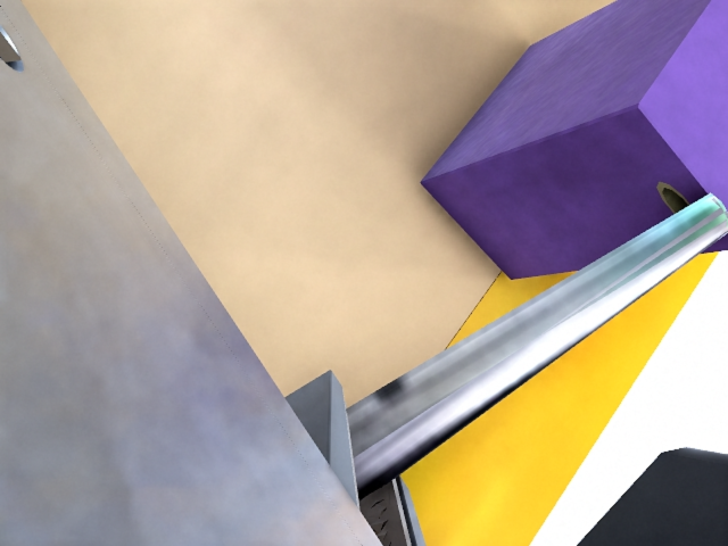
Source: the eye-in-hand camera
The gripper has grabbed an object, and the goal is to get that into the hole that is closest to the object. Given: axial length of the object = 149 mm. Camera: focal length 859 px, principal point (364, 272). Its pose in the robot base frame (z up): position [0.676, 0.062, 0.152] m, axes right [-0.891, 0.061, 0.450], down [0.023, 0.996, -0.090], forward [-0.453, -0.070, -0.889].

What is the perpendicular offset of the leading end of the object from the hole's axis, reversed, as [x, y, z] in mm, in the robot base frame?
[0.3, -0.3, -9.4]
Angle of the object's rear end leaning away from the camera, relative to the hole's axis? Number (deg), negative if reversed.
13
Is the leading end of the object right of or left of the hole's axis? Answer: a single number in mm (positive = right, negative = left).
5.7
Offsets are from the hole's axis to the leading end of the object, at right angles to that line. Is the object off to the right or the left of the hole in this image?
The right
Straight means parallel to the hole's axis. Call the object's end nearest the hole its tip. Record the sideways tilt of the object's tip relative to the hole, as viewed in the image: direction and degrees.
Right, 23°
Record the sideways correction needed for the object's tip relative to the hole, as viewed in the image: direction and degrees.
Left, 23°
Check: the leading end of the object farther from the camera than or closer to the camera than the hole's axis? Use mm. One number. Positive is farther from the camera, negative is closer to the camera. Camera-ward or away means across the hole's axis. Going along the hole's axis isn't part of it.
-7.5
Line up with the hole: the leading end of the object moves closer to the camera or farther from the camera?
Farther
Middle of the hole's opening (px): (684, 211)
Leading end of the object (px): (724, 209)
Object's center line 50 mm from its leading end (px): (485, 367)
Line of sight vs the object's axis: 67°
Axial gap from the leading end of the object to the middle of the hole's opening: 1.1 mm
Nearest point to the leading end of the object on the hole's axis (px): (681, 215)
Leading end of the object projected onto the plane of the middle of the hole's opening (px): (727, 204)
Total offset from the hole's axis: 9.4 mm
